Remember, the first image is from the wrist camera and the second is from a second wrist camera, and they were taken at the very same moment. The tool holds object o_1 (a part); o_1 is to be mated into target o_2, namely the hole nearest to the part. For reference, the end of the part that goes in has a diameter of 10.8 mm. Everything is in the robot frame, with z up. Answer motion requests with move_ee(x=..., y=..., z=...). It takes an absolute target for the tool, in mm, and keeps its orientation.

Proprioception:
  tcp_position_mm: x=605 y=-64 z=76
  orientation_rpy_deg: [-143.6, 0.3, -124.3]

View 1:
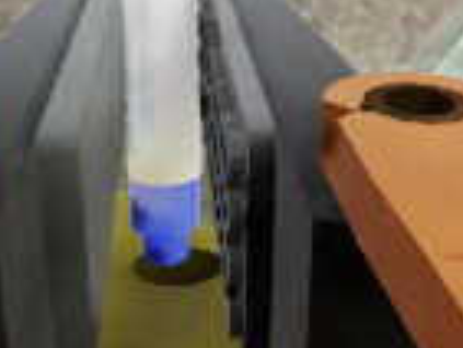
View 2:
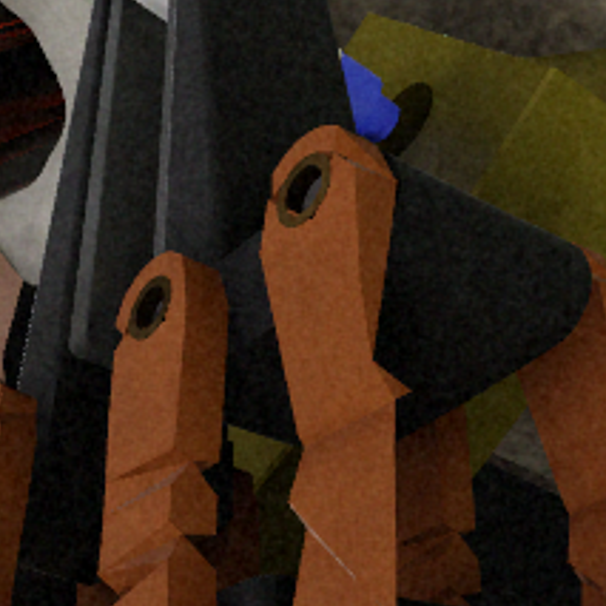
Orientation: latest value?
[-143.6, 0.3, -124.3]
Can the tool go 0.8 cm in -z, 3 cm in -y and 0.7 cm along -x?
move_ee(x=598, y=-94, z=68)
